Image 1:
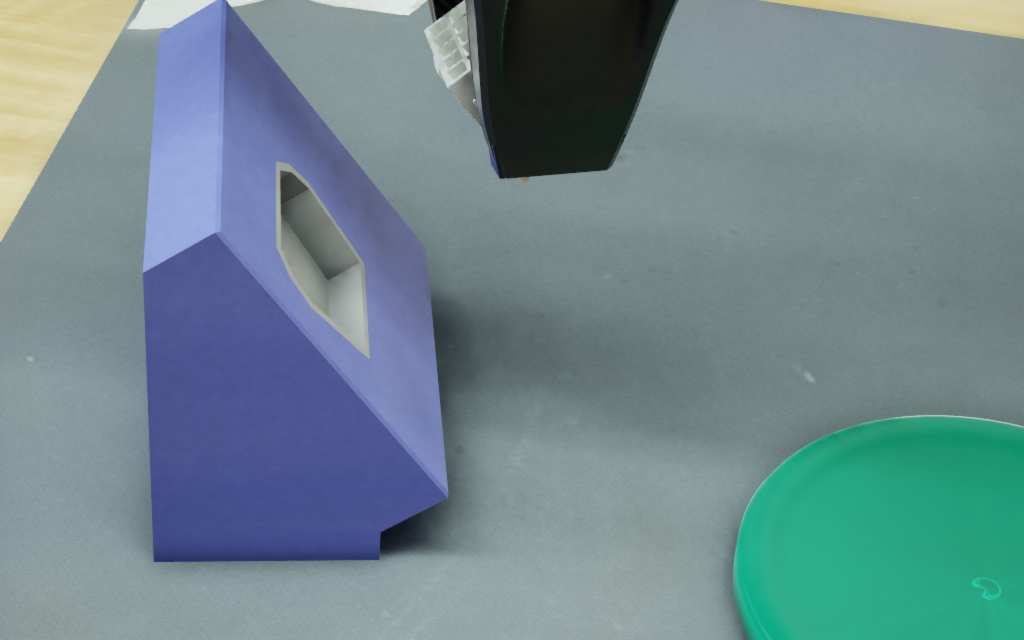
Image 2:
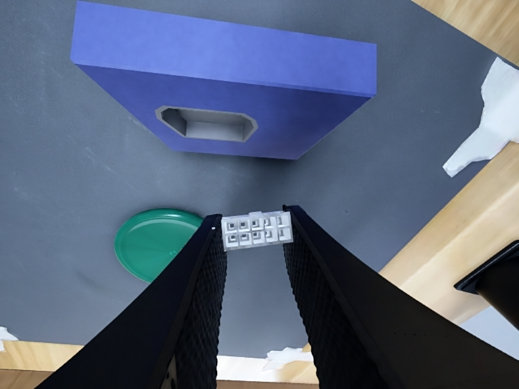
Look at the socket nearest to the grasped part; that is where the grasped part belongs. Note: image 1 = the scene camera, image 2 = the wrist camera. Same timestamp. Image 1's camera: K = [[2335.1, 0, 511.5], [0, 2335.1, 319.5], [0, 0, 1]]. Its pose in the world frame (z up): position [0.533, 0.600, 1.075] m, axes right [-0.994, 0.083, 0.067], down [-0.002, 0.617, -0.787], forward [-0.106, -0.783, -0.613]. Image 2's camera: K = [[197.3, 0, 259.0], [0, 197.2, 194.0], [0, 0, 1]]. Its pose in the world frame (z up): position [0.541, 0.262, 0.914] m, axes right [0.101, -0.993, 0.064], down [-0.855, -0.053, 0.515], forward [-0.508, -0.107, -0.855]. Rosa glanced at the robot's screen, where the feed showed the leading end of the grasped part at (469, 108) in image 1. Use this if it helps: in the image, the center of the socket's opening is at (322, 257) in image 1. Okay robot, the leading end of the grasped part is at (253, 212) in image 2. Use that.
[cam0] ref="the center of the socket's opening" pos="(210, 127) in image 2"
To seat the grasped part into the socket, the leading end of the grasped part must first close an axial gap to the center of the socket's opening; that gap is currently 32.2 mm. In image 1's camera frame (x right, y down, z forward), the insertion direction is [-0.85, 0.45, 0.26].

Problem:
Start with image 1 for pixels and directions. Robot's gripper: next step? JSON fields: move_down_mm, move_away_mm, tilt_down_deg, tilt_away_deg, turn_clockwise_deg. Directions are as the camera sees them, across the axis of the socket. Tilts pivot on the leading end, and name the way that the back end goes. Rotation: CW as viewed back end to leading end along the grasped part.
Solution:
{"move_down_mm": 10.4, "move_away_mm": -14.7, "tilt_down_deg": 7, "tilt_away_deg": -6, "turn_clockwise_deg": 0}

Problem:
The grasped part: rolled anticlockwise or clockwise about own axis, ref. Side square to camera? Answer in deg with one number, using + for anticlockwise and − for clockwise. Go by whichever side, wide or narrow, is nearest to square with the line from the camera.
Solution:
29
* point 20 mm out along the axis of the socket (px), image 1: (419, 204)
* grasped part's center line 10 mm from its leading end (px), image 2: (255, 239)
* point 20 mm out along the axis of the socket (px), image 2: (207, 178)
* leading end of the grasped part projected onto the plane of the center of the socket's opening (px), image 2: (257, 130)
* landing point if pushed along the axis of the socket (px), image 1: (316, 193)
